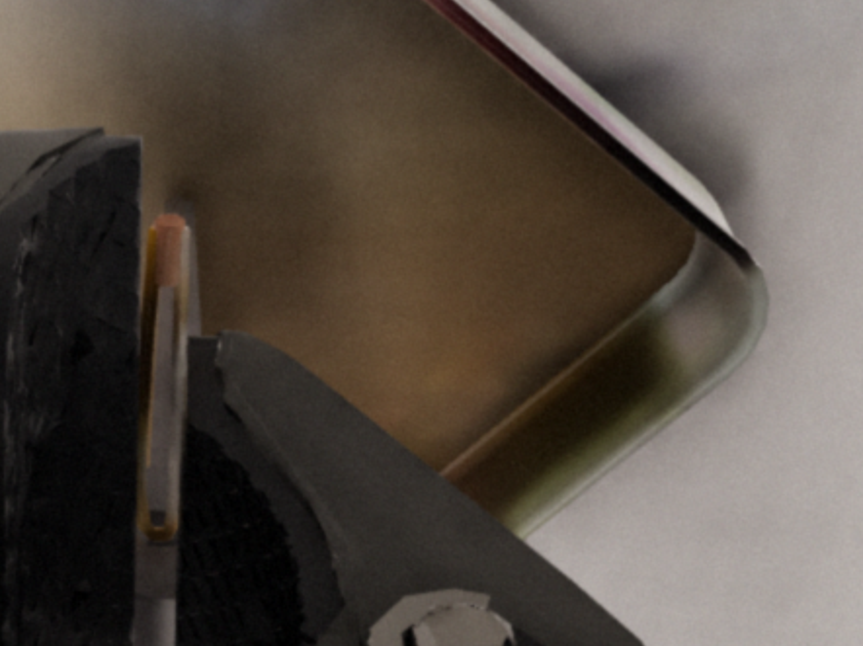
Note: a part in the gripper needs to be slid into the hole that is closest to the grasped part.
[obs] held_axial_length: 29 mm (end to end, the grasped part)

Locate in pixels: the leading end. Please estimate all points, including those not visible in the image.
(156, 541)
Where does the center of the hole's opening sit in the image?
(179, 528)
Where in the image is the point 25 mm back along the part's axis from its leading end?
(169, 266)
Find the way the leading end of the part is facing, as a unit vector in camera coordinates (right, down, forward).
[-0.07, 0.92, 0.37]
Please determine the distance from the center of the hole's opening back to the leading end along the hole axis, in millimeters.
0.2 mm
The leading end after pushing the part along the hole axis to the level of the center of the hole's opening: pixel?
(156, 542)
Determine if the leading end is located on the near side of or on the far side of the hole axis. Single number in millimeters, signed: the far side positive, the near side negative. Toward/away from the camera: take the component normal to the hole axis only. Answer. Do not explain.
-1.8
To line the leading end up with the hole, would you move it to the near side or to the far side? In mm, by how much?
far side, 1.8 mm
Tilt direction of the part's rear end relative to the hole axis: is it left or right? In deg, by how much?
left, 1°
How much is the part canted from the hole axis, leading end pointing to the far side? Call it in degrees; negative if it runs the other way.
-8
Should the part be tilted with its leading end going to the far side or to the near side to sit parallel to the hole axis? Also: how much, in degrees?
far side, 8°
